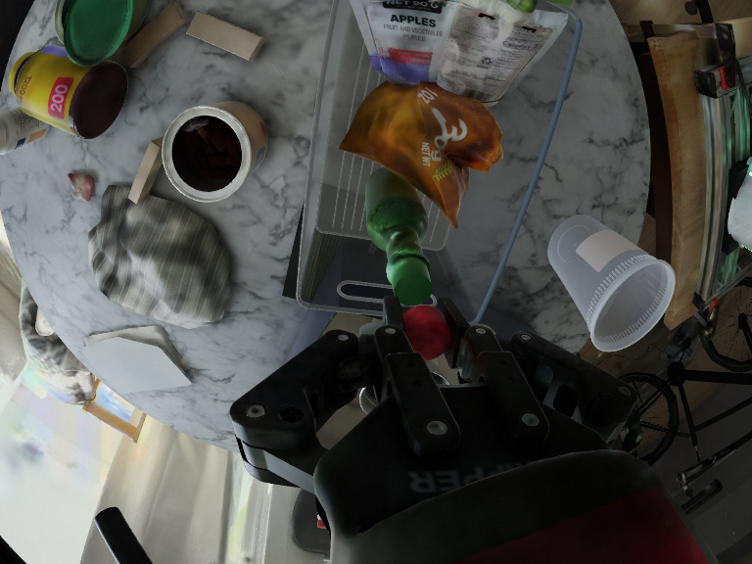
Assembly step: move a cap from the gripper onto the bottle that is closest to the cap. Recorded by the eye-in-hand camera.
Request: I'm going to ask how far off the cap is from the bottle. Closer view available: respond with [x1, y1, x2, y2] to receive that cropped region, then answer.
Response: [360, 260, 490, 390]
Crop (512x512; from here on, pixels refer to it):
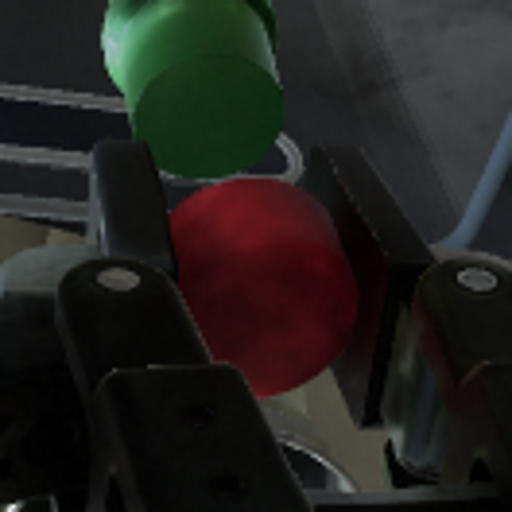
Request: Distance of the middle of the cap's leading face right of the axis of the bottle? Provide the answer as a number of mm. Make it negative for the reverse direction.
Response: 0
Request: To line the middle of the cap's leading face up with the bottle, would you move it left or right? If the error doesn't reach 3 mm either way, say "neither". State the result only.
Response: neither
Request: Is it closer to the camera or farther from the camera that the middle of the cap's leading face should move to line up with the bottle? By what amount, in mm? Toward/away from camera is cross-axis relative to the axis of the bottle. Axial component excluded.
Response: closer, 5 mm
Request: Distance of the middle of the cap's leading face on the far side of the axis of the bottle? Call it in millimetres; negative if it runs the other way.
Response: 5
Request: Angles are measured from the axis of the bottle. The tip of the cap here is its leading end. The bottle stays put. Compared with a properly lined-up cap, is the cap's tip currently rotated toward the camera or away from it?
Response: The tip is rotated 6° away from the camera.
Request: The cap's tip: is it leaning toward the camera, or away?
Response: away
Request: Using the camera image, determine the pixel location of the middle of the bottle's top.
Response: (209, 119)
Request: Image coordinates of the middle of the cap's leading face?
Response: (241, 258)
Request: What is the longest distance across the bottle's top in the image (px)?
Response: 155 px
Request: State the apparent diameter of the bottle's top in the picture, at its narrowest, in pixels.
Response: 124 px
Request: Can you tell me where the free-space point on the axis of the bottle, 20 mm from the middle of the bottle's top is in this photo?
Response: (230, 215)
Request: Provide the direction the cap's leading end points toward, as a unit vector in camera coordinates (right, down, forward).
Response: [-0.06, -0.46, 0.88]
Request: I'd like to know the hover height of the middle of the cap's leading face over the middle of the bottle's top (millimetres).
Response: 23 mm
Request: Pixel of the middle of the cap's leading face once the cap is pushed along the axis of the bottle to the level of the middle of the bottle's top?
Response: (216, 146)
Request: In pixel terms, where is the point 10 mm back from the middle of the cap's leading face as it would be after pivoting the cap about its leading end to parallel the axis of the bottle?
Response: (253, 315)
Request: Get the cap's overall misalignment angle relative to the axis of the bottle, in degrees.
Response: 7 degrees
